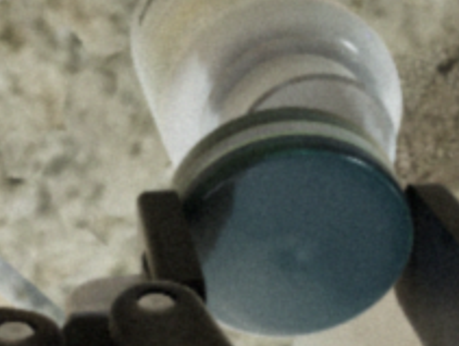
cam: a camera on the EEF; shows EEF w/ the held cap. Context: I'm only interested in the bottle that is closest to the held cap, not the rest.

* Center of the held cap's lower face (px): (279, 205)
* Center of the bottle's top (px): (313, 154)
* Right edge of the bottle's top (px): (396, 153)
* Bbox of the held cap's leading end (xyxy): [165, 105, 396, 293]
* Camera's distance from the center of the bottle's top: 19.0 cm
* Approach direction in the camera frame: [-0.05, -0.37, 0.93]
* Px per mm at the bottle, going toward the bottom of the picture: 5.0
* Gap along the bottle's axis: 14.5 mm
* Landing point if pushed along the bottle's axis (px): (261, 175)
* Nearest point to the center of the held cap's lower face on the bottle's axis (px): (335, 182)

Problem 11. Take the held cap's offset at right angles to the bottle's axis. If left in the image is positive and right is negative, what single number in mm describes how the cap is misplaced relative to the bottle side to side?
+9.5 mm

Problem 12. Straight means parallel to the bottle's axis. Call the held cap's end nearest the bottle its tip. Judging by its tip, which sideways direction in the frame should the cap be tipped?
Left

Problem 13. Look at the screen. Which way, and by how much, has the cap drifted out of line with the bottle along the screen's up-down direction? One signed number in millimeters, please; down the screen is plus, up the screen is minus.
+4.2 mm

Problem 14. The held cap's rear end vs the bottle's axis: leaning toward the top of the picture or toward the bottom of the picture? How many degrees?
12 deg down

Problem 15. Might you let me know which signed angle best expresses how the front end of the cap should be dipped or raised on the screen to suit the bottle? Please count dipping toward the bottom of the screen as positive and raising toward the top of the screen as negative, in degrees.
+12°
